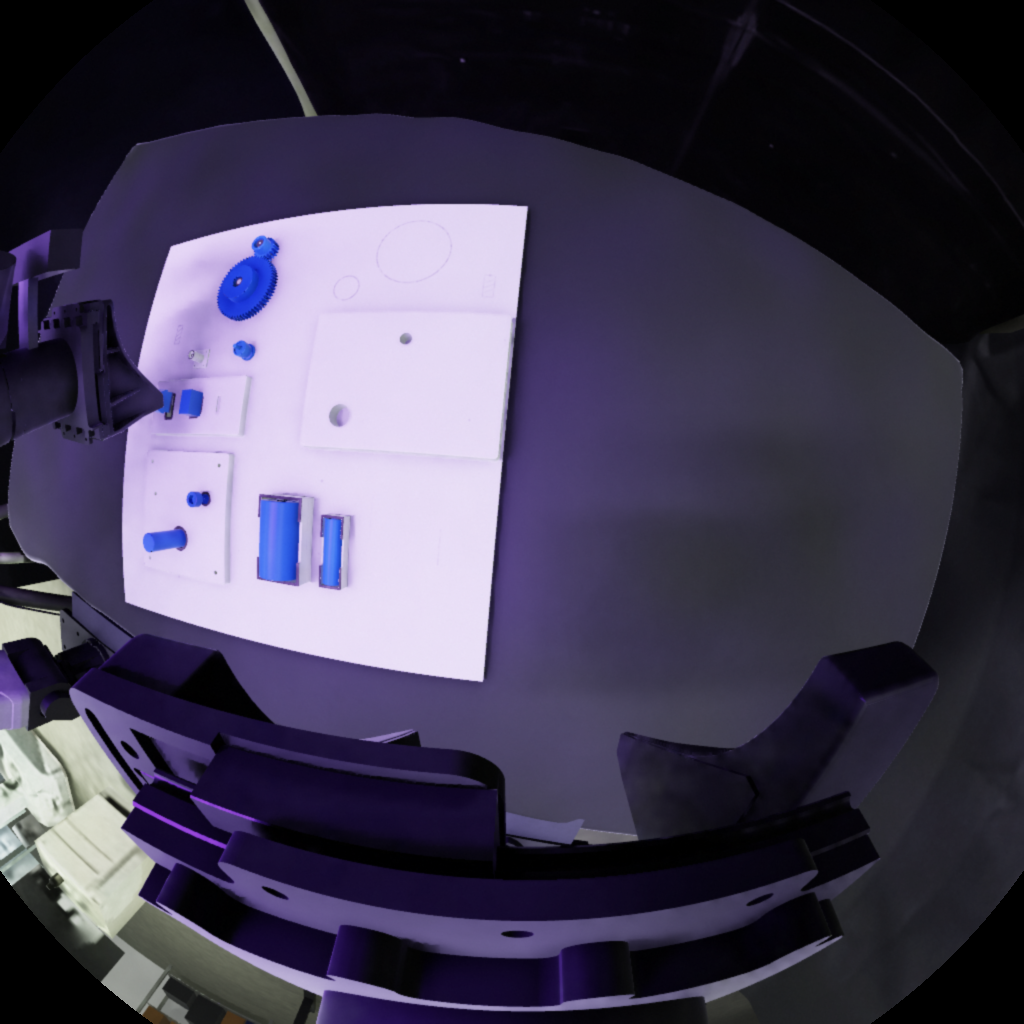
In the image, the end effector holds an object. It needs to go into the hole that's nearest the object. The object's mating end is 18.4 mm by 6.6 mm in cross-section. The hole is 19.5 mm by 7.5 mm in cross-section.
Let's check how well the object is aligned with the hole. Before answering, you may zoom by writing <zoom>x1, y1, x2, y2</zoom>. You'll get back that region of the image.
<zoom>120, 360, 220, 460</zoom>
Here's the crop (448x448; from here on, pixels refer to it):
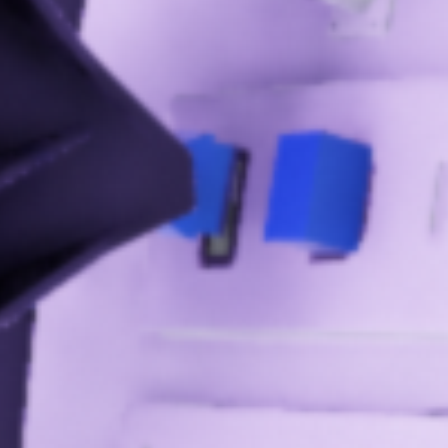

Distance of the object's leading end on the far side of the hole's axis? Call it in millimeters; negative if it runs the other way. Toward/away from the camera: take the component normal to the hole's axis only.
0

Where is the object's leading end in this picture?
x=222, y=190

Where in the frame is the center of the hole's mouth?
x=223, y=208

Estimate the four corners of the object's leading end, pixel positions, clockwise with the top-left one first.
x=221, y=144, x=240, y=146, x=224, y=236, x=205, y=233

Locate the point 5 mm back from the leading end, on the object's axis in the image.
x=206, y=187

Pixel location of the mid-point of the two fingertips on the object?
x=174, y=175

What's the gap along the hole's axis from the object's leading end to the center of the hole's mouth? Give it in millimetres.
2 mm

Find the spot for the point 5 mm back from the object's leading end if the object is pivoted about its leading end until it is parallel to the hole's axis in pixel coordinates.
x=206, y=186

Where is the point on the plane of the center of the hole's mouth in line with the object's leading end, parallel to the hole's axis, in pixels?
x=227, y=191

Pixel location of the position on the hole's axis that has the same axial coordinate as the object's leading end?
x=218, y=207
